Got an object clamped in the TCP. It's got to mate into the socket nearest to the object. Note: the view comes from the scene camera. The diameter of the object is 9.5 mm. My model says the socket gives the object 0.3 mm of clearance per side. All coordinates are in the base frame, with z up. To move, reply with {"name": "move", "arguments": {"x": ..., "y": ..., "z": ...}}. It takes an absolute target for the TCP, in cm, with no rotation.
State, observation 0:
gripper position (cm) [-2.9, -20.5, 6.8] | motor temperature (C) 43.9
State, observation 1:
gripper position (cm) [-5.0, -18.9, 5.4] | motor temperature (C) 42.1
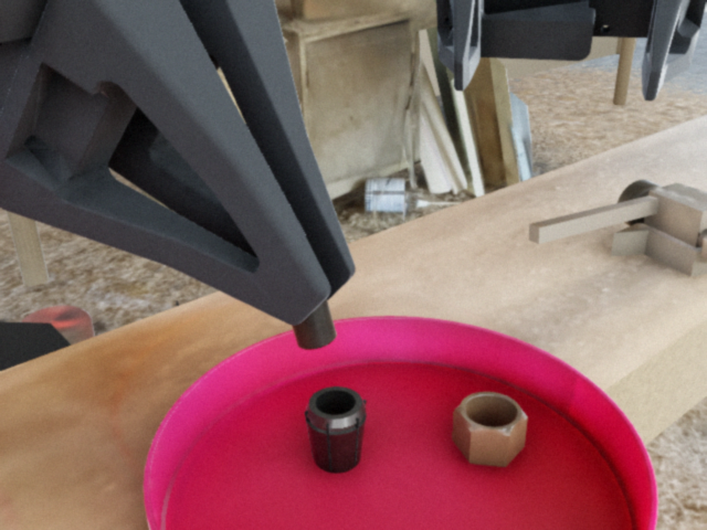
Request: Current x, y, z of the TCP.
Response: [-5.0, -18.9, 5.4]
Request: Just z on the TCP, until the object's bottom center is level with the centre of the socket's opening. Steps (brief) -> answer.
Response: Now at [-5.0, -18.9, 5.4]
Move by [0.0, 0.0, -2.1]
x: -5.0 + 0.0 = -5.0
y: -18.9 + 0.0 = -18.9
z: 5.4 - 2.1 = 3.3
Final answer: {"name": "move", "arguments": {"x": -5.0, "y": -18.9, "z": 3.3}}
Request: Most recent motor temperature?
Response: 42.1 C
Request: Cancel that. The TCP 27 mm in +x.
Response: {"name": "move", "arguments": {"x": -2.3, "y": -18.9, "z": 5.4}}
